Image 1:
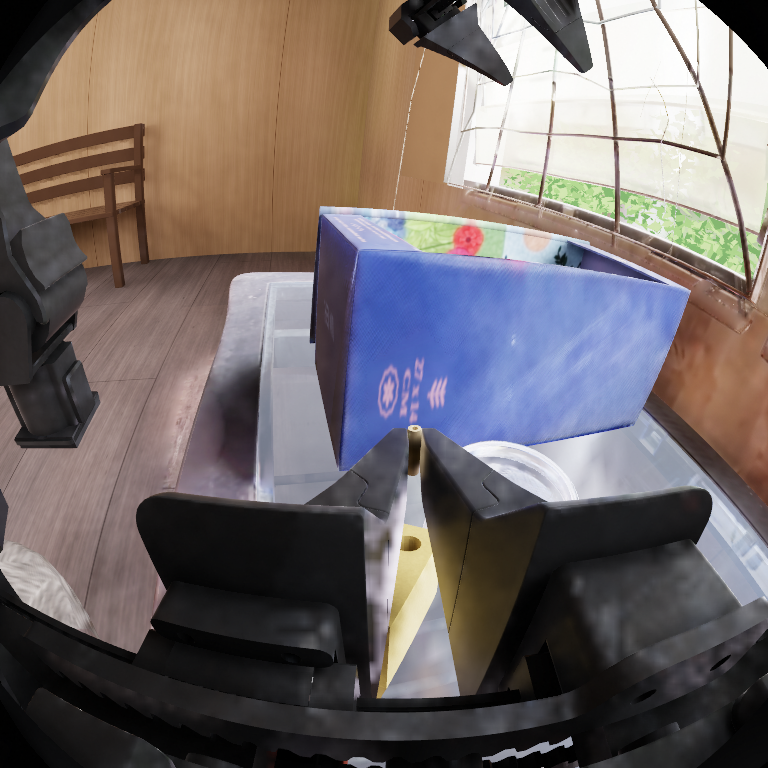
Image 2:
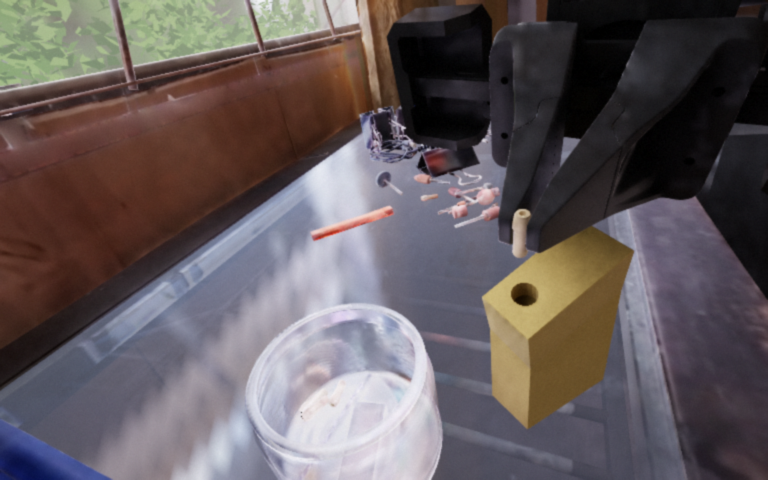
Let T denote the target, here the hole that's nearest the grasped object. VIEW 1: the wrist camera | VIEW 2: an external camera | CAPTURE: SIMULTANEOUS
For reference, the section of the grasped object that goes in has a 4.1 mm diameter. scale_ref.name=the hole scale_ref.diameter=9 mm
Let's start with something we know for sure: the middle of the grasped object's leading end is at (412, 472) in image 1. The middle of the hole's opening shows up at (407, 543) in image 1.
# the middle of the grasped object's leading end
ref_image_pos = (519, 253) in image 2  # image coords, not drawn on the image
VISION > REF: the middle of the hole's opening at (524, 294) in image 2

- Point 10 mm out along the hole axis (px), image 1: (409, 518)
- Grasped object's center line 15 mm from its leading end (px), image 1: (414, 429)
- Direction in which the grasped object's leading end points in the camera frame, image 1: [0.00, 0.92, 0.39]
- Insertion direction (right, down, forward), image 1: [-0.02, 0.98, 0.20]
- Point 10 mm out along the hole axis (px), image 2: (523, 279)
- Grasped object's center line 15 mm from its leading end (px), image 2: (522, 214)
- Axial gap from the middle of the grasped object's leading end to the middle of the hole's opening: 26 mm
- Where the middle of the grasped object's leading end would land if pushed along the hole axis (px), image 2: (523, 295)
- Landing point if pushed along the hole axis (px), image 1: (408, 542)
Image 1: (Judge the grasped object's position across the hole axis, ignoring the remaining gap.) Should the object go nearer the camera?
Yes
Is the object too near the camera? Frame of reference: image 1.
No
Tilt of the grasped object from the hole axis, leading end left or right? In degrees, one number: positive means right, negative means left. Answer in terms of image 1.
0
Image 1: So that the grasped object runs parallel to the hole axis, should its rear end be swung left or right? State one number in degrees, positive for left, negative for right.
0
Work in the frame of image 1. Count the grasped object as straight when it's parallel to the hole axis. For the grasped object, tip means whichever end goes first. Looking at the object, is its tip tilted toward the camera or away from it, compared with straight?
away
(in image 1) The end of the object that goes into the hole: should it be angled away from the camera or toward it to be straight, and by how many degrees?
Toward the camera, 11°
